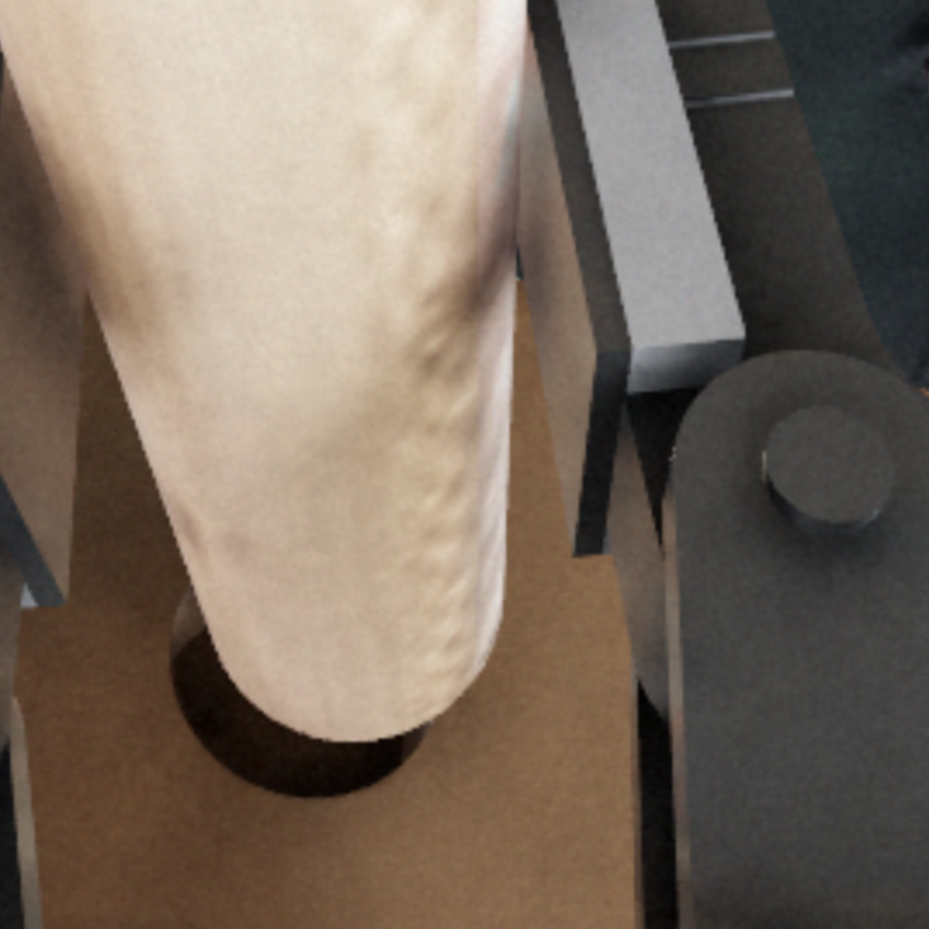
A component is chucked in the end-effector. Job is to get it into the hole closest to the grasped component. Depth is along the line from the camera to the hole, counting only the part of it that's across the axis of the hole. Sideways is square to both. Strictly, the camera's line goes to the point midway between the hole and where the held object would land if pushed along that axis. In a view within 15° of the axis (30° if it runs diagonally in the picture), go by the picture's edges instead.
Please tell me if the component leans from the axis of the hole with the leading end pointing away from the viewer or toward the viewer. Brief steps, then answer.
Leading end at (355, 594)
50 mm back along its center line: (314, 323)
If it were straight, that would be at (482, 293)
The difference has a component of 80.7 px toward the viewer
At about 11.61 px/mm, that's 80.7 / 11.61 = 7.0 mm
Its rear end leans asin(7.0 / 50) = 8° that way, so its leading end points away from the viewer
Final answer: Away

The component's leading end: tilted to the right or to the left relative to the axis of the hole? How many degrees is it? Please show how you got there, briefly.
Leading end at (355, 594)
50 mm back along its center line: (314, 323)
If it were straight, that would be at (482, 293)
The difference has a component of 142.3 px to the left
At about 14.29 px/mm, that's 142.3 / 14.29 = 10.0 mm
Its rear end leans asin(10.0 / 50) = 12° that way, so its leading end points to the right
Final answer: Right, 12°

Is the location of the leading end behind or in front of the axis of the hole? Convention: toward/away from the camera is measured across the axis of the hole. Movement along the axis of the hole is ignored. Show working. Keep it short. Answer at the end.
Leading end at (355, 594), hole at (308, 654)
Gap along the axis ≈ 24.4 mm
Pushed straight in, it lands at (313, 694)
Its miss has a component of 34.0 px toward the viewer
Scale that way ≈ 9.18 px/mm
Offset = 34.0 / 9.18 = 3.7 mm
Final answer: In front
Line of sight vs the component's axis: 21°
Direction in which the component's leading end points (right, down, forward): [0.05, 0.62, 0.78]
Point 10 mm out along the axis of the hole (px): (324, 615)
